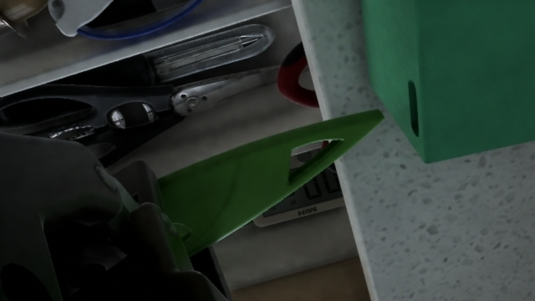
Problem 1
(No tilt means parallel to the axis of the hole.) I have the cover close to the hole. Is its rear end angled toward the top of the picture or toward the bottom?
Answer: Bottom
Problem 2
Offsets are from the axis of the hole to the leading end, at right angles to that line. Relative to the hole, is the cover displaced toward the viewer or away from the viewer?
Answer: Away from the viewer
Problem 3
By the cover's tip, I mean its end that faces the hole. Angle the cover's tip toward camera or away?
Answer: away
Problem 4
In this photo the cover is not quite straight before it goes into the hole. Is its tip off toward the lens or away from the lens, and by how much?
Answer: Toward the lens, 3°
